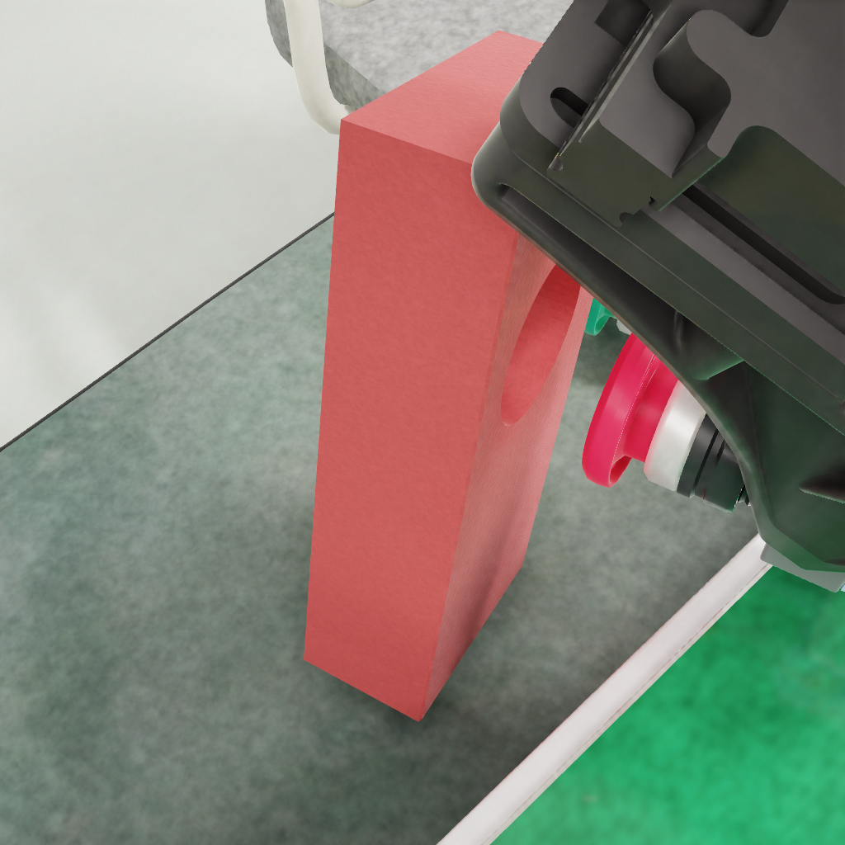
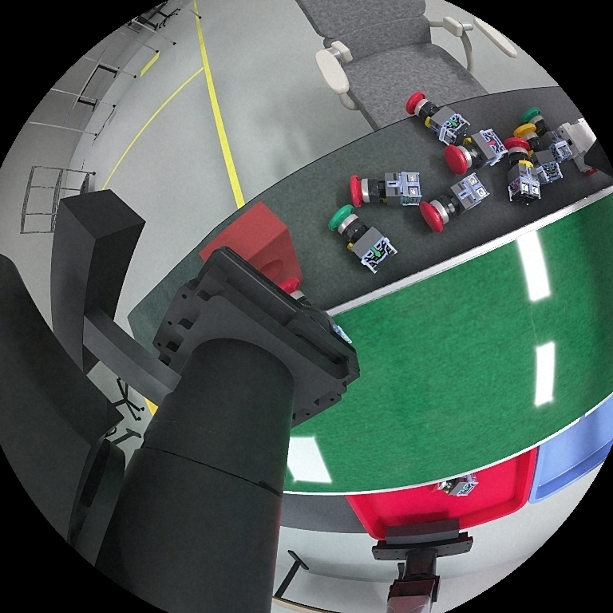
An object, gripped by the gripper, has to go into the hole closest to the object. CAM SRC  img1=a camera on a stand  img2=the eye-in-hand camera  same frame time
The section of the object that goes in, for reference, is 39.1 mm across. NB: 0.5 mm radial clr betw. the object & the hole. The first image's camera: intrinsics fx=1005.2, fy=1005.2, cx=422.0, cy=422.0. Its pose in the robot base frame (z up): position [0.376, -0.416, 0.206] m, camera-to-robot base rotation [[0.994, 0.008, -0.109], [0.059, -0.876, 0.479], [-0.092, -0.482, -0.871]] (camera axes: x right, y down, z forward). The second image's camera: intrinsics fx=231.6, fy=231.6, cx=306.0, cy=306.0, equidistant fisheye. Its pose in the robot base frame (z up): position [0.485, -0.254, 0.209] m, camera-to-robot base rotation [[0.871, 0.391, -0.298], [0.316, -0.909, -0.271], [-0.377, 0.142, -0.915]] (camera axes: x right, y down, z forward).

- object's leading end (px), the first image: (611, 388)
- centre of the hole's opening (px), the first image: (543, 338)
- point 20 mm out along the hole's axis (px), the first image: (632, 372)
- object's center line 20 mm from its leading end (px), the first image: (701, 425)
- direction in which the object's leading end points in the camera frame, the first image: [-0.87, -0.39, 0.31]
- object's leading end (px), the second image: (278, 289)
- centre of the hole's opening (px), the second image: (266, 275)
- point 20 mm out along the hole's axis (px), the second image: (279, 291)
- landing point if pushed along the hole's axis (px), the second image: (267, 276)
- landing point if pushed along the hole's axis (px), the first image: (538, 359)
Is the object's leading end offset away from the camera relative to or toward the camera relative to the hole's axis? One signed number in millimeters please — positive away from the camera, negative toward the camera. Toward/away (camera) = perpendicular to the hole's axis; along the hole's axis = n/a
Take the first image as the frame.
3
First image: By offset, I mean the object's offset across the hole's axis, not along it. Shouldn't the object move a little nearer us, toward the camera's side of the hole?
Yes
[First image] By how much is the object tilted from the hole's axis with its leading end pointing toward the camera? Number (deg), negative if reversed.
-1
